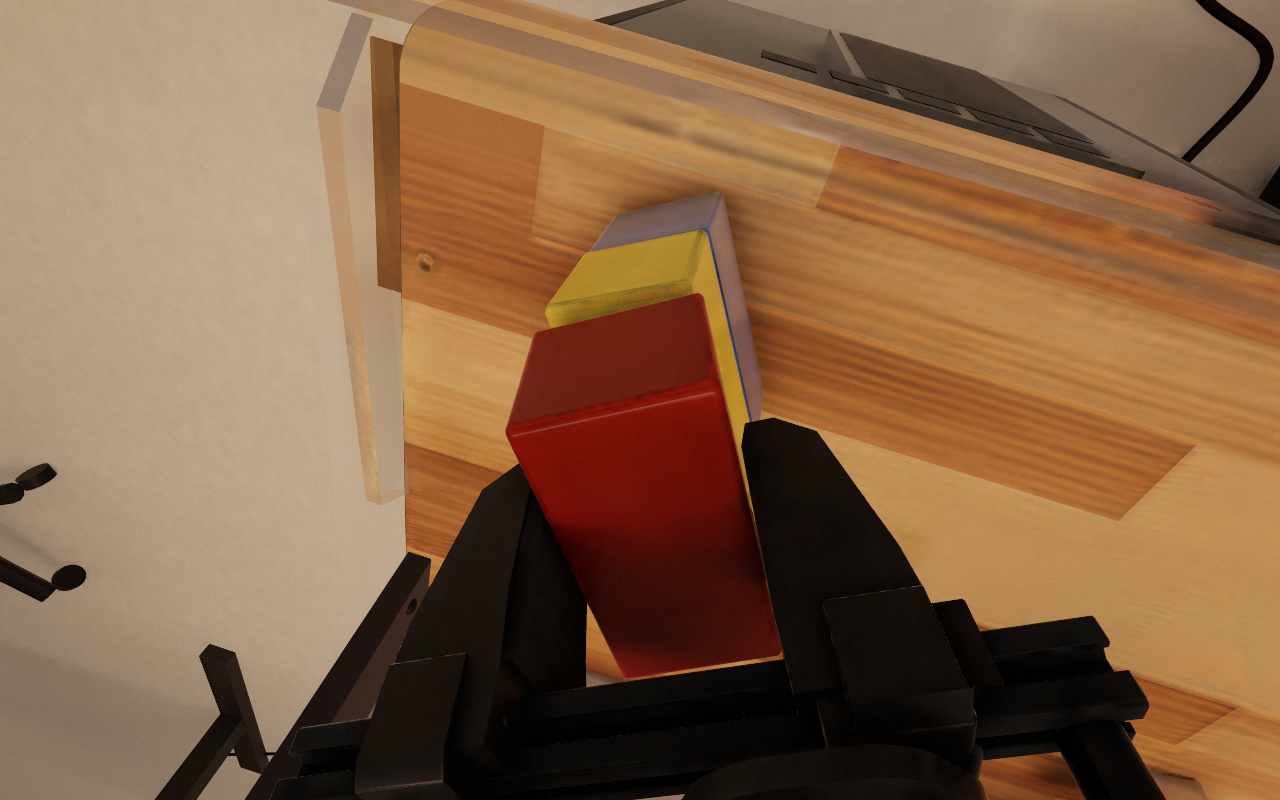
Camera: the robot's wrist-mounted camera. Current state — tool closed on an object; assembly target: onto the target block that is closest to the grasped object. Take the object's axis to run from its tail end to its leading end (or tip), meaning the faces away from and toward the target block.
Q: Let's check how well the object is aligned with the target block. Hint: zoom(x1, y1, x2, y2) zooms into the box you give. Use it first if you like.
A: zoom(380, 140, 930, 690)
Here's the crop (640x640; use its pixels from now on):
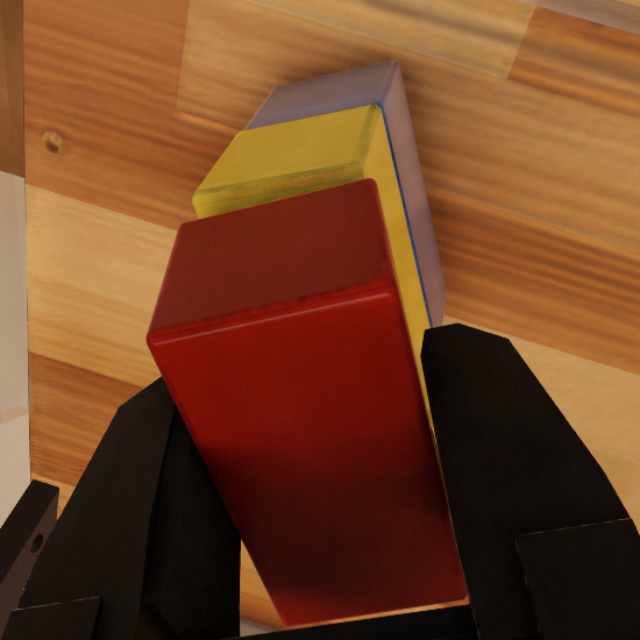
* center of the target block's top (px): (319, 339)
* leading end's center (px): (324, 355)
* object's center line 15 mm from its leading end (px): (326, 418)
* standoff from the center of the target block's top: 0.45 cm
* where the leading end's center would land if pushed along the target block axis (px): (328, 339)

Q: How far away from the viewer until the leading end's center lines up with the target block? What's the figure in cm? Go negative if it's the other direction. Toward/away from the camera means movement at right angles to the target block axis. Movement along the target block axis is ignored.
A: 0.05

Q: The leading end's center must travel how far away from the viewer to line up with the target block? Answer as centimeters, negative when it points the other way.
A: 0.05

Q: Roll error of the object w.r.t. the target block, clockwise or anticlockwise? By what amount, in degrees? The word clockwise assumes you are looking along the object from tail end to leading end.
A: 1 degree clockwise

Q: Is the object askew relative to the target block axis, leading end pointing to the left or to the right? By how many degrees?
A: 11 degrees left

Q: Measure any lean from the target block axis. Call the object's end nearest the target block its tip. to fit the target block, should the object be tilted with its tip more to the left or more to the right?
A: right

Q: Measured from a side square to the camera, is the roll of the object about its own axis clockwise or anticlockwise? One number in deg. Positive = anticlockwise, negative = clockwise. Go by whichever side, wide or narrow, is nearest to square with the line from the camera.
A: 12

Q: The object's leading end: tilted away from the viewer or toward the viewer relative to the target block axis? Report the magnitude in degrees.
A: 3 degrees away

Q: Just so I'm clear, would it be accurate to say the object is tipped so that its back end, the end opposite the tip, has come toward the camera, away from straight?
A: Yes
